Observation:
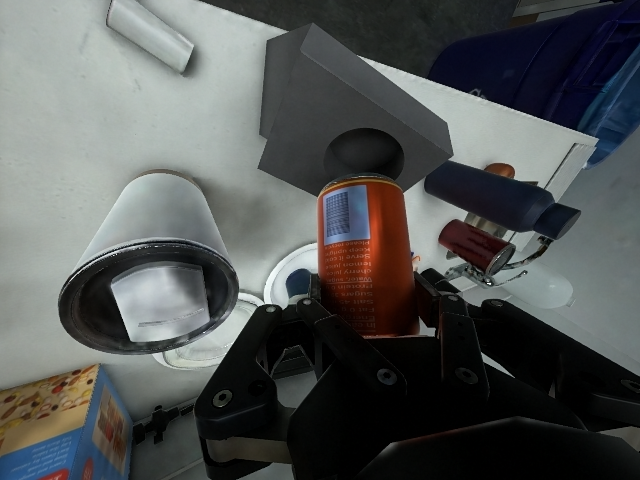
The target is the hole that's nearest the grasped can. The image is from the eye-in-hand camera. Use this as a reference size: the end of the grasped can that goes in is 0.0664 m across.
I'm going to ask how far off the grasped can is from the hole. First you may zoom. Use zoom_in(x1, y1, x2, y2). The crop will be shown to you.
zoom_in(280, 80, 610, 410)
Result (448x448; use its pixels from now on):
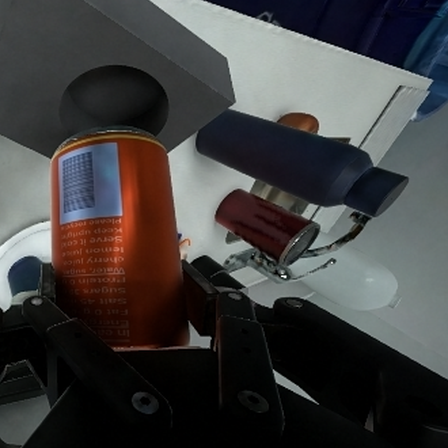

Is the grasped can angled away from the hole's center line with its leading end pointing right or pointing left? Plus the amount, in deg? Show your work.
Leading end at [106, 148]
50 mm back along its center line: [110, 233]
If it were straight, that would be at [98, 222]
The difference has a component of 14.3 px right
At about 1.95 px/mm, that's 14.3 / 1.95 = 7.3 mm
Its rear end leans asin(7.3 / 50) = 8° that way, so its leading end points left
=> Left, 8°

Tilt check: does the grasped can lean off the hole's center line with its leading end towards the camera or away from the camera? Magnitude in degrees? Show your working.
If it were straight, the grasped can would be seen about 46° from end-on
It's seen about 64° from end-on
Its rear end leans 64 - 46 = 18° away from the camera, so its leading end points towards the camera
=> Towards, 18°
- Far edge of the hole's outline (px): [107, 153]
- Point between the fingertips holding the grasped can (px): [110, 272]
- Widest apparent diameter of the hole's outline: 110 px
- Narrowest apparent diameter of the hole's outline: 88 px
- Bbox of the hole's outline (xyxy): [58, 65, 169, 153]
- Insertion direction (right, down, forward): [0.16, -0.85, 0.50]
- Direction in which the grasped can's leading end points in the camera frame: [-0.01, -0.97, 0.25]
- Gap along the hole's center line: 28.5 mm
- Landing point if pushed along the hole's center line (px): [109, 115]
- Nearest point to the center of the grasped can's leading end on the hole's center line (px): [108, 148]
